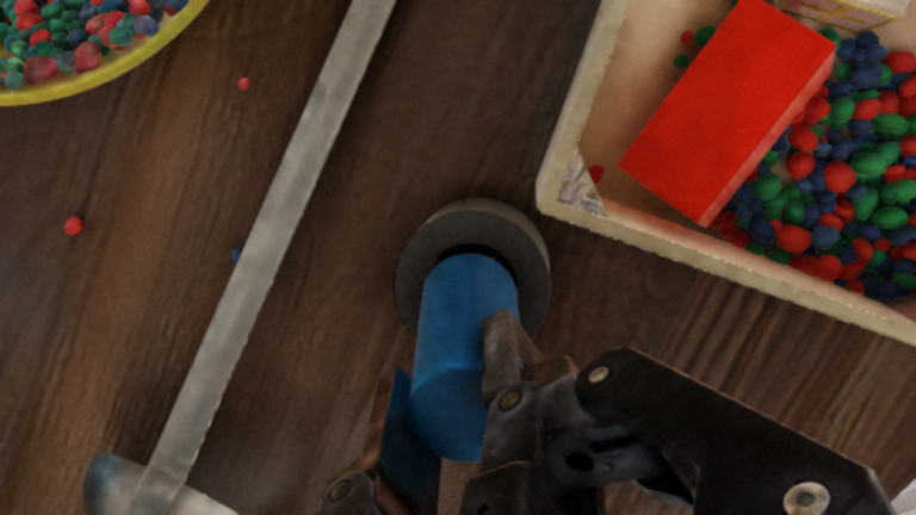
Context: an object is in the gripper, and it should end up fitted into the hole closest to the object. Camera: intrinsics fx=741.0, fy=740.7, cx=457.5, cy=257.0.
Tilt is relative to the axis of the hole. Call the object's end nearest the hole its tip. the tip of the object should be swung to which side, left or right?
right
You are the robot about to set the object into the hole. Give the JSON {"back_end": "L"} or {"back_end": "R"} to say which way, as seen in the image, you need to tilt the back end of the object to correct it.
{"back_end": "L"}
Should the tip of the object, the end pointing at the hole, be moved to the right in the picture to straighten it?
Yes
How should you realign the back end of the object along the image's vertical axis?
Tilt it up
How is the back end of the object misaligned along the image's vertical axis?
Tilted down
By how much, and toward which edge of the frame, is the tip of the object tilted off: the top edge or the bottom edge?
15° toward the top edge
